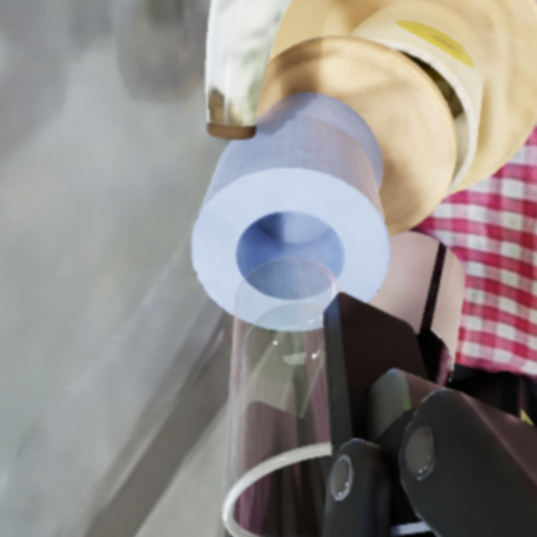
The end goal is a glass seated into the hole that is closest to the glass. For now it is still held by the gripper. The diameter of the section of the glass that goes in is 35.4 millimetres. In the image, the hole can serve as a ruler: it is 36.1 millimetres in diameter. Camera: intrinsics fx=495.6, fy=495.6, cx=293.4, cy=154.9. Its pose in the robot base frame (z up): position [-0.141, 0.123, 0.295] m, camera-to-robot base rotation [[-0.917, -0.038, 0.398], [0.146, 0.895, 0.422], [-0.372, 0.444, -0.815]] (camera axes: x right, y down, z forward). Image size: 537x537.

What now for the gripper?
Swing the glass's rear end 10° left and 5° to the near side, pivoting on its leading end. Move the glass 3 mm to the far side. Then push it straight in.

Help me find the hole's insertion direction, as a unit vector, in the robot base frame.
[0.35, 0.00, -0.94]

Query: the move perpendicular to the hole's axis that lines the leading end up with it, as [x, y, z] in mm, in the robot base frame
[0.2, 2.6, 0.1]

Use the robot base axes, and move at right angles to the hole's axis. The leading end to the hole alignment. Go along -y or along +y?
+y
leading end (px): (286, 292)
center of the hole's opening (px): (290, 257)
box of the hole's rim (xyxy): [235, 211, 344, 299]
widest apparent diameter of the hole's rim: 109 px
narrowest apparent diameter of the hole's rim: 89 px
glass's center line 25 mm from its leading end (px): (299, 367)
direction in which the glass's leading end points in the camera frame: [-0.14, -0.51, 0.85]
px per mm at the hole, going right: 3.0
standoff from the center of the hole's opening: 20 mm
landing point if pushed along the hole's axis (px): (289, 251)
